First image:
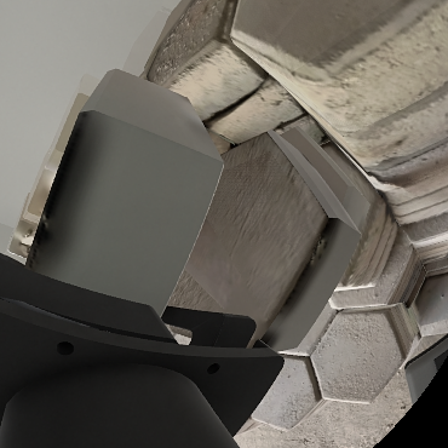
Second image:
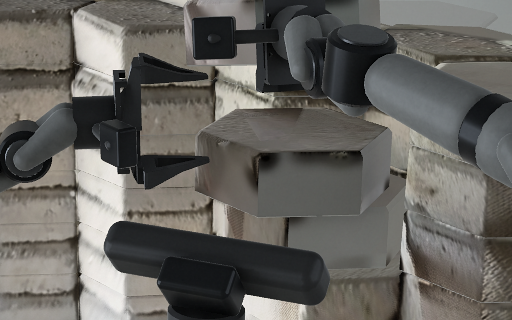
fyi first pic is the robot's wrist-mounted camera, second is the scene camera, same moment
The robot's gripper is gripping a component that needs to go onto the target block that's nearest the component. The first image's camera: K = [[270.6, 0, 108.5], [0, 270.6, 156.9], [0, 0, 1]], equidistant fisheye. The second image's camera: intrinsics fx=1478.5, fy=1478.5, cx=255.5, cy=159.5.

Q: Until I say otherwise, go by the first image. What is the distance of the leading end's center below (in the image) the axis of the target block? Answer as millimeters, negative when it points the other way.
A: 10.5
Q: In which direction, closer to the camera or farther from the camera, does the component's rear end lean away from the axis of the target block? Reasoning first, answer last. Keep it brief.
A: If it were straight, the component would be seen about 63° from end-on
It's seen about 74° from end-on
Its rear end leans 74 - 63 = 11° farther from the camera, so its leading end points closer to the camera
Answer: Farther
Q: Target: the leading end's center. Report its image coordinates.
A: [144, 226]
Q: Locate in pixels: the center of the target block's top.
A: [221, 238]
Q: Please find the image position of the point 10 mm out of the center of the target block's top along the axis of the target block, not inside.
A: [213, 235]
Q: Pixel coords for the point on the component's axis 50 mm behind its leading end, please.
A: [86, 206]
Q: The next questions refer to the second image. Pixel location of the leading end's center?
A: [285, 60]
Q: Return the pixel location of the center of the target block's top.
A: [295, 128]
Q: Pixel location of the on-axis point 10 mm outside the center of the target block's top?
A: [295, 120]
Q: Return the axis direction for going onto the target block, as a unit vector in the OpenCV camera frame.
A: [-0.03, 0.96, 0.28]
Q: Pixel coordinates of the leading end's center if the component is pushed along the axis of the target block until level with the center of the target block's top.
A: [283, 127]
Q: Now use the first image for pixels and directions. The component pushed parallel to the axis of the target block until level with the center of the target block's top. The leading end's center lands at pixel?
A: [210, 246]
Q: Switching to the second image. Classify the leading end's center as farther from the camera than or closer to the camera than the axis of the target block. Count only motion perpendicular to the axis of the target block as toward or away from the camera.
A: Farther
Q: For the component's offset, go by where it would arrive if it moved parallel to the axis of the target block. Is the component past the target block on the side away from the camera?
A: Yes
